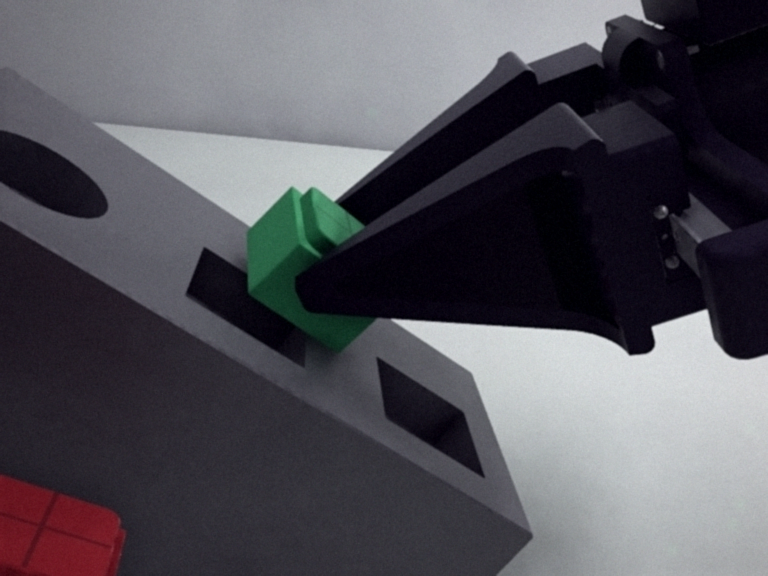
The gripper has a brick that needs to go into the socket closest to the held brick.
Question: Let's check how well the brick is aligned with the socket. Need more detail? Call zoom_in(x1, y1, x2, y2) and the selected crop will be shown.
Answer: zoom_in(120, 140, 410, 430)
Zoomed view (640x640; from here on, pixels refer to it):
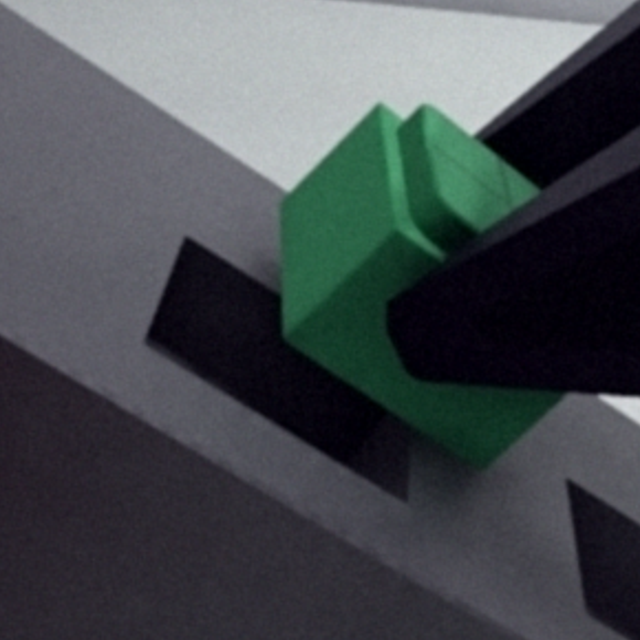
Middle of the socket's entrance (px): (290, 362)
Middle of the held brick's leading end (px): (379, 334)
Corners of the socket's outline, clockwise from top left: (185, 234), (411, 378), (407, 505), (142, 343)
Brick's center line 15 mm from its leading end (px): (460, 255)
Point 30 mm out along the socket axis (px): (440, 163)
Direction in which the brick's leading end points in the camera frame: [-0.70, 0.64, 0.30]
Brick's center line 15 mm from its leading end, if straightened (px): (449, 242)
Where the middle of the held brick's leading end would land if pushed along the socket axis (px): (361, 357)
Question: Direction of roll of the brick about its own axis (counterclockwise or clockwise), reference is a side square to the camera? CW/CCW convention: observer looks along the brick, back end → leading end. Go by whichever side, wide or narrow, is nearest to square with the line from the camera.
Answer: Counterclockwise
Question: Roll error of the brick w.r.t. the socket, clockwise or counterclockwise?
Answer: Counterclockwise
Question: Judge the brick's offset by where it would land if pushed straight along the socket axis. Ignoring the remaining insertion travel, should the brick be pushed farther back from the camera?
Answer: No.
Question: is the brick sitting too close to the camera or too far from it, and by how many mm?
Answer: too far from the camera, 15.2 mm
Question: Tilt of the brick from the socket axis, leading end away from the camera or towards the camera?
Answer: Away
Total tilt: 9 degrees
